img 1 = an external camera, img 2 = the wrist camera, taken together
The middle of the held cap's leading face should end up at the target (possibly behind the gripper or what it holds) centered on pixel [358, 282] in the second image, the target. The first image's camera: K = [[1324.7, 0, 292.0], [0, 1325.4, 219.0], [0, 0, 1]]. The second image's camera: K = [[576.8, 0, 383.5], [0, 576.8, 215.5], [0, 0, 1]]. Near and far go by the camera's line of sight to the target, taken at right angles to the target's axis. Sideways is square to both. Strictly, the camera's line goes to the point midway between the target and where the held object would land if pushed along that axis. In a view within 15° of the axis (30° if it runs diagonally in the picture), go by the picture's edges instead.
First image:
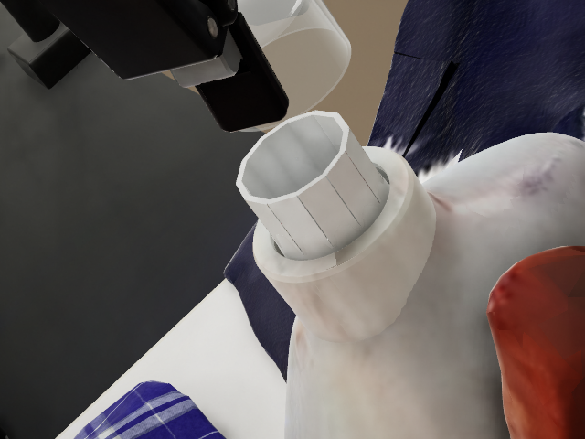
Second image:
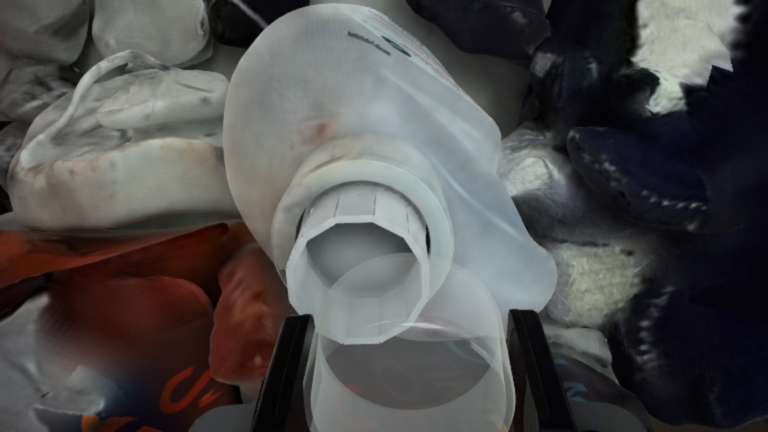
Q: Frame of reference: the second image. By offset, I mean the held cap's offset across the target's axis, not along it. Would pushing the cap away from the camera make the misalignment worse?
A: Yes
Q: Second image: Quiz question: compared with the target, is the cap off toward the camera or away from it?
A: Away from it
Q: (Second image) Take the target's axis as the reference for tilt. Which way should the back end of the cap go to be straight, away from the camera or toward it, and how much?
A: Toward the camera, 2 degrees.
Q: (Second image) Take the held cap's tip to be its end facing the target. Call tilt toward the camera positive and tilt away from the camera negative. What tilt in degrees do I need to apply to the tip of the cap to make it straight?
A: -2°
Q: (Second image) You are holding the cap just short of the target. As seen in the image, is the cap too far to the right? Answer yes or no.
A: Yes
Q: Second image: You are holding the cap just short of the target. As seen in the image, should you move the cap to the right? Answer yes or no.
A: No
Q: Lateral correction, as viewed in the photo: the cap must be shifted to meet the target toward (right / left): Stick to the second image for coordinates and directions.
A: Left
